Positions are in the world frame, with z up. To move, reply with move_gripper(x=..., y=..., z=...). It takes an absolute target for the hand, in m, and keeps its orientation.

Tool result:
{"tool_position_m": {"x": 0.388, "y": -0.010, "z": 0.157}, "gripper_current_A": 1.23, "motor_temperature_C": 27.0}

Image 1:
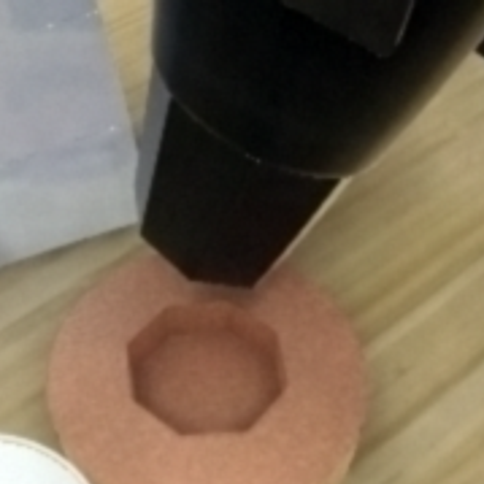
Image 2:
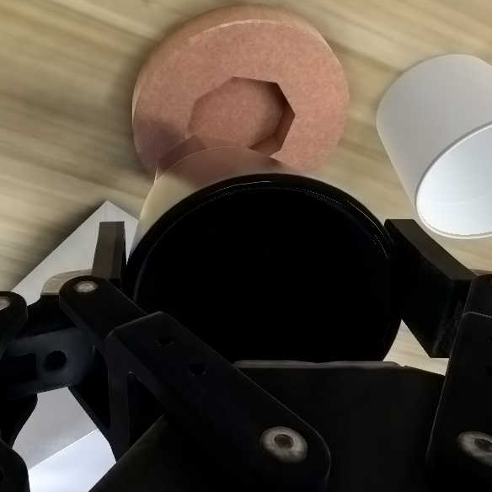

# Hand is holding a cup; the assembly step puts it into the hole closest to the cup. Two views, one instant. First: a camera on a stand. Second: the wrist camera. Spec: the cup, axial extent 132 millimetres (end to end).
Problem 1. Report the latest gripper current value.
1.23 A
